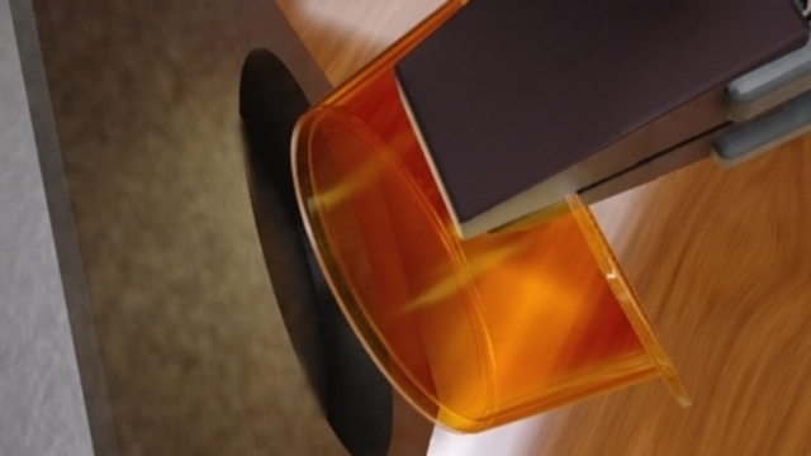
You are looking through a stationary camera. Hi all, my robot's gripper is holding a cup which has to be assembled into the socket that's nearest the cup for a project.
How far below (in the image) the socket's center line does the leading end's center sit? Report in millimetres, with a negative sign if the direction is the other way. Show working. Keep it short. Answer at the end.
Leading end at [403, 262], socket at [332, 252]
Gap along the axis ≈ 13.0 mm
Pushed straight in, it lands at [348, 278]
Its miss has a component of 29.0 px down in the image
Scale that way ≈ 4.57 px/mm
Offset = 29.0 / 4.57 = 6.3 mm
Answer: +6.3

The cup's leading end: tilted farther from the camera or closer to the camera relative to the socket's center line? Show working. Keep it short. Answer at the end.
If it were straight, the cup would be seen about 84° from end-on
It's seen about 71° from end-on
Its tail end leans 84 - 71 = 13° closer to the camera, so its leading end points farther from the camera
Answer: Farther

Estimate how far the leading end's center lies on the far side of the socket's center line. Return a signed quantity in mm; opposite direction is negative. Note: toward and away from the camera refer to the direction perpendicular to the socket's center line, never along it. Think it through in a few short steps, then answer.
Leading end at [403, 262], socket at [332, 252]
Gap along the axis ≈ 13.0 mm
Pushed straight in, it lands at [348, 278]
Its miss has a component of 7.9 px farther from the camera
Scale that way ≈ 0.95 px/mm
Offset = 7.9 / 0.95 = 8.3 mm
Answer: +8.3

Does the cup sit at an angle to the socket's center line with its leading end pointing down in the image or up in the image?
Down
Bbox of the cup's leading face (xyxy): [288, 110, 489, 436]
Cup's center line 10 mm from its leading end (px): [441, 242]
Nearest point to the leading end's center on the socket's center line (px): [391, 235]
